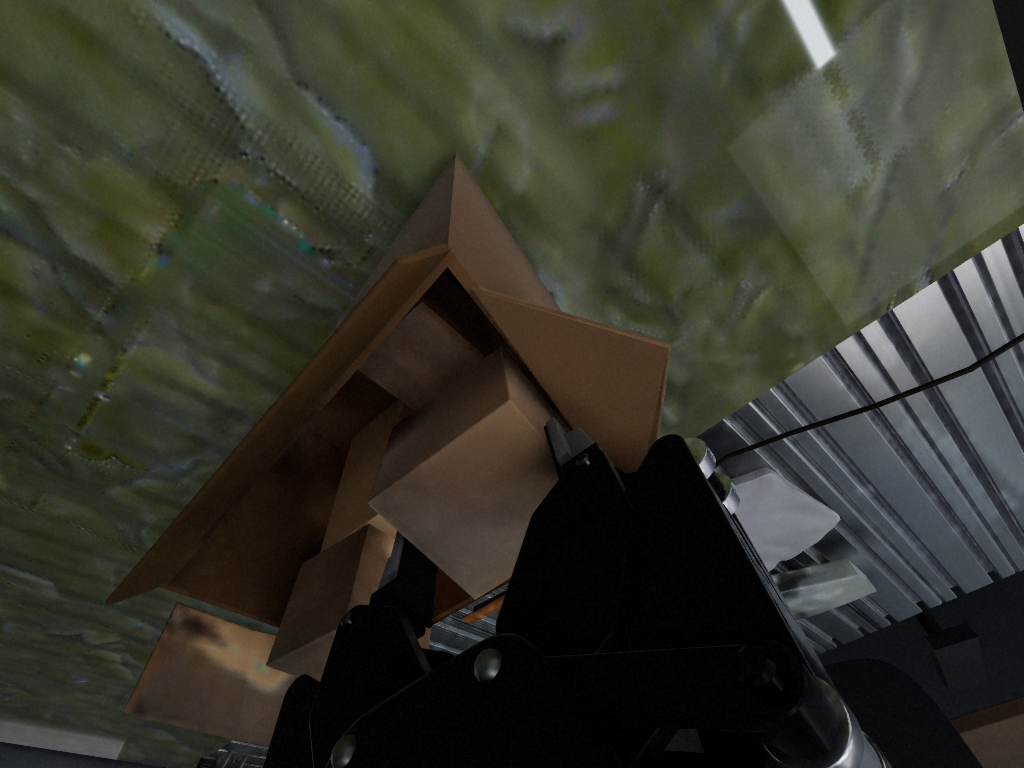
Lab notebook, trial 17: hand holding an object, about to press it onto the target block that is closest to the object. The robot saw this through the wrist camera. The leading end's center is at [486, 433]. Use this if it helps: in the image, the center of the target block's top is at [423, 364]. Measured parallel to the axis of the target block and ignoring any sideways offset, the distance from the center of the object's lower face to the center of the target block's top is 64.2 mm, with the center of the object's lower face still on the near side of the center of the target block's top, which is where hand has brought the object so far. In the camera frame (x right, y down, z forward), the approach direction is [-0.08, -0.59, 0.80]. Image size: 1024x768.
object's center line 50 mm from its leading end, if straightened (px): [491, 526]
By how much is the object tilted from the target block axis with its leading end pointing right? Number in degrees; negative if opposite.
1
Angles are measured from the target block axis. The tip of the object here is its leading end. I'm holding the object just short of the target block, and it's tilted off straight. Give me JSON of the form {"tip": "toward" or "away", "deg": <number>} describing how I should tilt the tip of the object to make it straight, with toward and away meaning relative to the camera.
{"tip": "toward", "deg": 14}
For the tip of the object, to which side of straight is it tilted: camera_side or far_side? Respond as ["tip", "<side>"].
["tip", "far_side"]
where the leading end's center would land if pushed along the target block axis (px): [482, 355]
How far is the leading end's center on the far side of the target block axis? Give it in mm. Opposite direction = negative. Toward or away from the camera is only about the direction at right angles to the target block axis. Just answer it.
-8
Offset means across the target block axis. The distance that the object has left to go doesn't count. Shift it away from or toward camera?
Away
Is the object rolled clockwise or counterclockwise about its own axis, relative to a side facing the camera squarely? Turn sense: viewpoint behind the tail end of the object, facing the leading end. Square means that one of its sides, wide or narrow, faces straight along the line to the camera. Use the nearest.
counterclockwise
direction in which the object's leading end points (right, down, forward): [-0.08, -0.38, 0.92]
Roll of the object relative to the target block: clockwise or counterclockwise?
clockwise
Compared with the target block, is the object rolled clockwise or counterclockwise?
clockwise
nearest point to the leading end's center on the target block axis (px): [412, 444]
